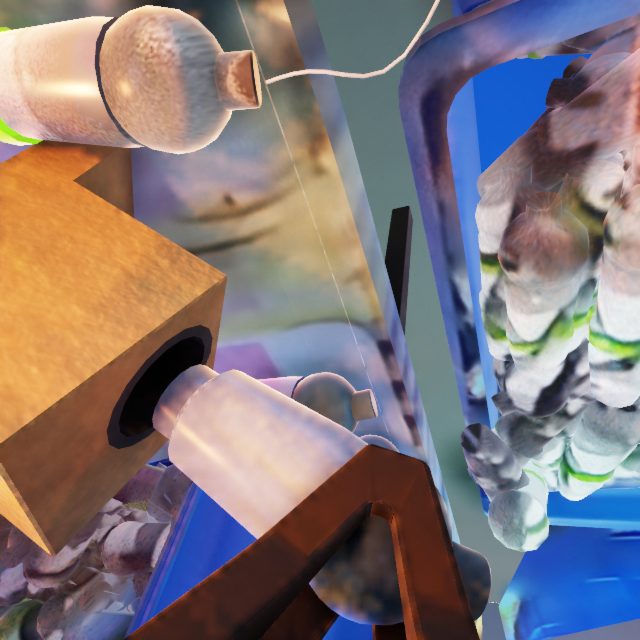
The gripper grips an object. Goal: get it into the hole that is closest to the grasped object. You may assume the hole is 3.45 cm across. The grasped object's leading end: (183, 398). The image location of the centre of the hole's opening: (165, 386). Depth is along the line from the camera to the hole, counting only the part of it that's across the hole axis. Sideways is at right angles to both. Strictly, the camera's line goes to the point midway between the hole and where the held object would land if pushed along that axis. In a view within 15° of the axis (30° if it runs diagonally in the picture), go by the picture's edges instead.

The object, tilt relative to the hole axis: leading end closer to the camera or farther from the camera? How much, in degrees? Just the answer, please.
8 deg farther
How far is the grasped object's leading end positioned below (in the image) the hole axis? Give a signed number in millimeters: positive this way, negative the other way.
0.0
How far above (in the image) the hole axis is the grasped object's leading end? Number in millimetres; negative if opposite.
0.0
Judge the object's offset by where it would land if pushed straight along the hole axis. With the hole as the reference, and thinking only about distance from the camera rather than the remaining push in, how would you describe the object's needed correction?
Further from the camera
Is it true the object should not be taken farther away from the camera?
No
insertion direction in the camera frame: [-0.84, -0.51, 0.17]
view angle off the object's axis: 63 deg
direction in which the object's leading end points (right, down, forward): [-0.84, -0.46, 0.30]
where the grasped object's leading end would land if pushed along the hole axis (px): (162, 383)
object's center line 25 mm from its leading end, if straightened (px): (254, 447)
